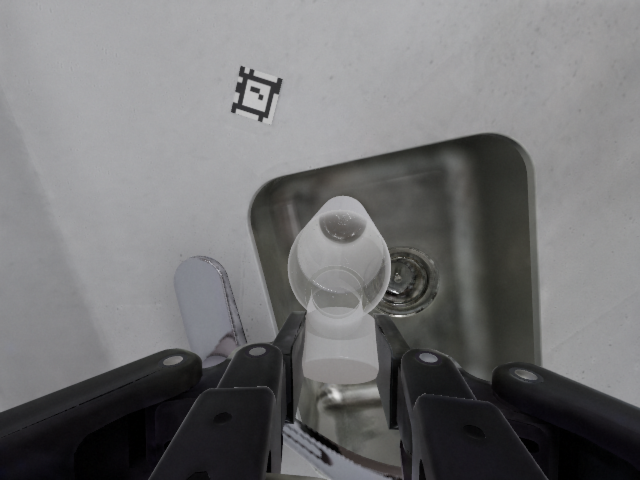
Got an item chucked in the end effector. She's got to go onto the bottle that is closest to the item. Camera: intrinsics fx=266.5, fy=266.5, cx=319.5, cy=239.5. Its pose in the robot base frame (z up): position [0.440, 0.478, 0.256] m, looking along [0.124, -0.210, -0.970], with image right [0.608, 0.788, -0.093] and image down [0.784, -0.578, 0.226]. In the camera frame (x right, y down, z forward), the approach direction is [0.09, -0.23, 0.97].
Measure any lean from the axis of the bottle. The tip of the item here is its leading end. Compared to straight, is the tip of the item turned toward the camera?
Yes

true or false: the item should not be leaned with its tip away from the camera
false

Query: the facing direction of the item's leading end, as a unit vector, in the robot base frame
[-0.46, 0.33, -0.83]

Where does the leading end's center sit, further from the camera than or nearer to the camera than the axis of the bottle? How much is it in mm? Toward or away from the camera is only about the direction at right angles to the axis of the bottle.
Nearer, 3 mm

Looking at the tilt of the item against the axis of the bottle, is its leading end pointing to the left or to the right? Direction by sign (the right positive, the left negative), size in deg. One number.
-2.4

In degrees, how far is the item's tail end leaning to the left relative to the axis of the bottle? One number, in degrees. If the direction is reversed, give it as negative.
-2.4

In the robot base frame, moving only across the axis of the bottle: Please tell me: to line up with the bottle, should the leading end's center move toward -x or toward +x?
+x

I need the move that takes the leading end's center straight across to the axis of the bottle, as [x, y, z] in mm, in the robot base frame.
[1.0, -3.5, 0.0]

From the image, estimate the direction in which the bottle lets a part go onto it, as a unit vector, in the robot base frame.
[0.00, 0.00, -1.00]

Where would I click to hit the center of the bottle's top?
(336, 296)

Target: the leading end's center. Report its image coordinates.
(338, 325)

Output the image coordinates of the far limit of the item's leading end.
(336, 340)

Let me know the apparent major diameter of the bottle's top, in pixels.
64 px

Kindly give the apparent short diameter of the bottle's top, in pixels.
58 px

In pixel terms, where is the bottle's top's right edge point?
(368, 299)

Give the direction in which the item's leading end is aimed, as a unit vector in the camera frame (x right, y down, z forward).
[0.06, -0.73, 0.68]

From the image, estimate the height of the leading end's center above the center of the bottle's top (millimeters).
33 mm

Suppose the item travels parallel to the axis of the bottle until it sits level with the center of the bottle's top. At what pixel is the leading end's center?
(340, 291)

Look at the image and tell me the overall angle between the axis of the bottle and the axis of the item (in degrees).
34.2°
